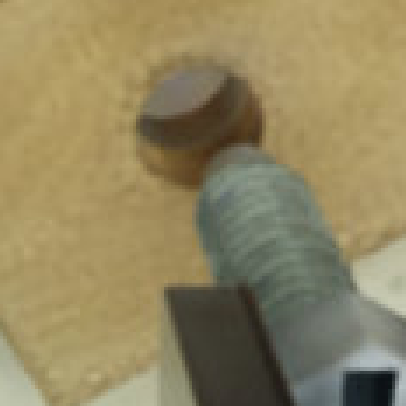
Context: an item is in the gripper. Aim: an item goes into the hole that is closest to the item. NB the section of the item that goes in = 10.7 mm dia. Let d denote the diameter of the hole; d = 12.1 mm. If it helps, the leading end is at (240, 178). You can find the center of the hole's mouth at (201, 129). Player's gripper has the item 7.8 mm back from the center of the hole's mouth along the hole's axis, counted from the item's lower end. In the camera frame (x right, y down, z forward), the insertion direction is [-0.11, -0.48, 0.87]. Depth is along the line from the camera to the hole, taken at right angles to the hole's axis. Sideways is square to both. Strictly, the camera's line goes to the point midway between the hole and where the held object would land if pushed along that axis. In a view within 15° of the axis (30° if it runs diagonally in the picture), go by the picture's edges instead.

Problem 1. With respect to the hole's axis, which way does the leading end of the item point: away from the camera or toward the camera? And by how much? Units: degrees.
toward, 1°
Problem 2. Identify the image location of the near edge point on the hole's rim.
(177, 73)
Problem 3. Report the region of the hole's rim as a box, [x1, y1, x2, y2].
[137, 68, 264, 188]
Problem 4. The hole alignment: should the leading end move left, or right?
left
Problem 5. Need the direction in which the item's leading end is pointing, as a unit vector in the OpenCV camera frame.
[-0.11, -0.50, 0.86]
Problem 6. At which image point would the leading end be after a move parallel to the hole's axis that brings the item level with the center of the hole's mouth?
(226, 145)
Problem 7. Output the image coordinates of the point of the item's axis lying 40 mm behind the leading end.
(329, 392)
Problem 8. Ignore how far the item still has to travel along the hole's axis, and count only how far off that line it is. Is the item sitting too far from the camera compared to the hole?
Yes
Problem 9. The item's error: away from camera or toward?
Away from the camera.
